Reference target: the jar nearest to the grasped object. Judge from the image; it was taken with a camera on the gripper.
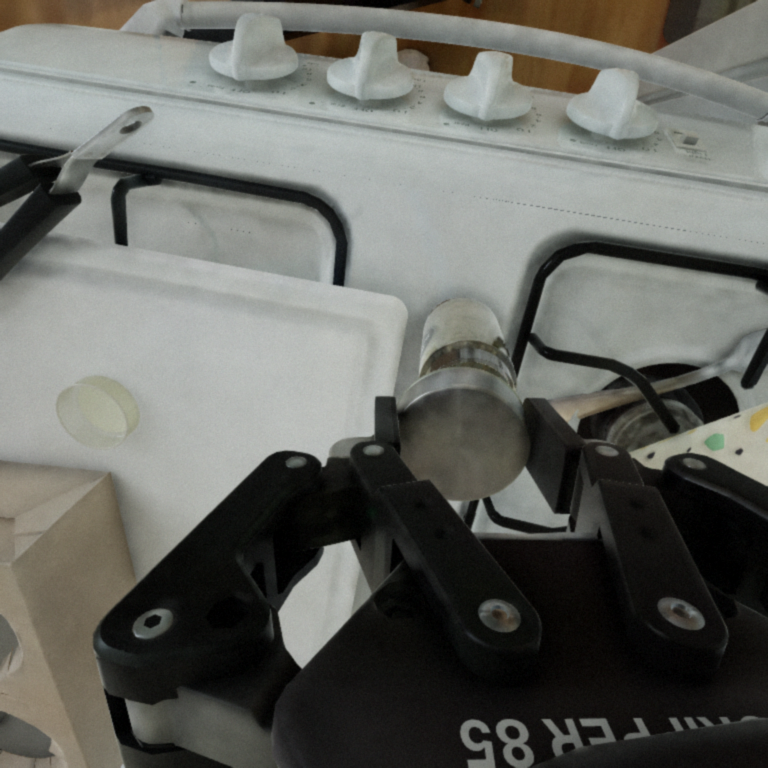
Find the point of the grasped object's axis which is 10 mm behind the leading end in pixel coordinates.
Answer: [459, 441]

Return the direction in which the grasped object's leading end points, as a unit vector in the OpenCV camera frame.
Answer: [0.12, -0.44, 0.89]

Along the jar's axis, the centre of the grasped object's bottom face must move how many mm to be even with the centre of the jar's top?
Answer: 32.2 mm

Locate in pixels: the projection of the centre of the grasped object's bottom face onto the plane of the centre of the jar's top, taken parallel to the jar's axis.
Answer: [455, 386]

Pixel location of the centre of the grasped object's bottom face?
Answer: [458, 425]

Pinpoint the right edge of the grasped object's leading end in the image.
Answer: [526, 420]

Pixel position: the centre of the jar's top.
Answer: [468, 401]

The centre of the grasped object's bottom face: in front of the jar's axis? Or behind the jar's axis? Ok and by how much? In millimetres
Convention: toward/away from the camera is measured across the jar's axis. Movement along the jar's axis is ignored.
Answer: 7.5 mm in front

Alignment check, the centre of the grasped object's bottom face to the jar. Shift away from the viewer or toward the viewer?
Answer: Away
